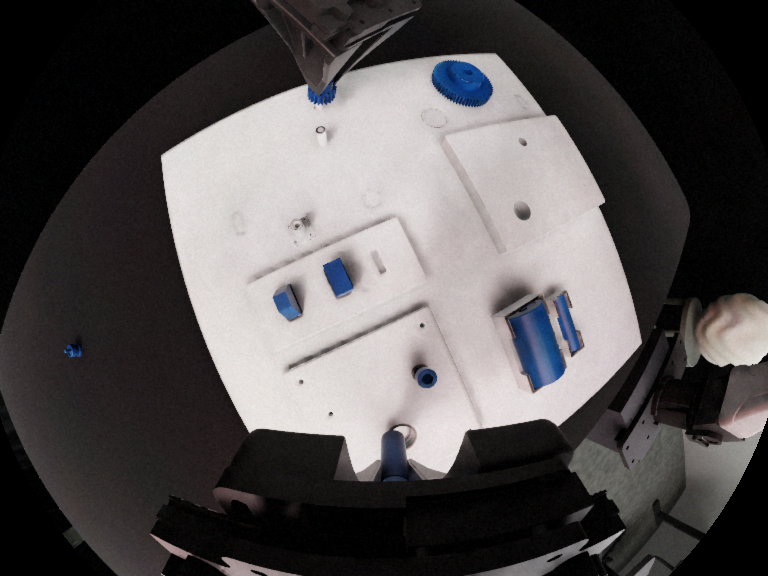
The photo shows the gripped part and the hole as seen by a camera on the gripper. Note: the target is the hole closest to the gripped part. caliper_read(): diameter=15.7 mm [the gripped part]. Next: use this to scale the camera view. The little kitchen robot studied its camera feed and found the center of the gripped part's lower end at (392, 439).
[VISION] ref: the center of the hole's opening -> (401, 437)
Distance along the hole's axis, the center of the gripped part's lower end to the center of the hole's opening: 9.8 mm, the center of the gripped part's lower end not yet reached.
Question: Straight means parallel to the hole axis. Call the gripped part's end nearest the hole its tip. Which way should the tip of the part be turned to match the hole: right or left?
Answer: Left

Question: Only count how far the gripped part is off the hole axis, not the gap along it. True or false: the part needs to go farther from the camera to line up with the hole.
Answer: True

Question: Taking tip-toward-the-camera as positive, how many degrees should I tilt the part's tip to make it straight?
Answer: -3 degrees

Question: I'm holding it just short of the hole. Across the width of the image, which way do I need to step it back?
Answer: To the right.

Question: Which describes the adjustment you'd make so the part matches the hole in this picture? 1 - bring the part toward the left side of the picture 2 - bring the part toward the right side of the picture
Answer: 2
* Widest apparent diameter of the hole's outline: 26 px
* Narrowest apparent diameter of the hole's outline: 22 px
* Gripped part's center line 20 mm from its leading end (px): (393, 456)
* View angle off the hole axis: 27°
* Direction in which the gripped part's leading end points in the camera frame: [0.01, -0.01, 1.00]
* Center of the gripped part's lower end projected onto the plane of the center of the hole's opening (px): (390, 433)
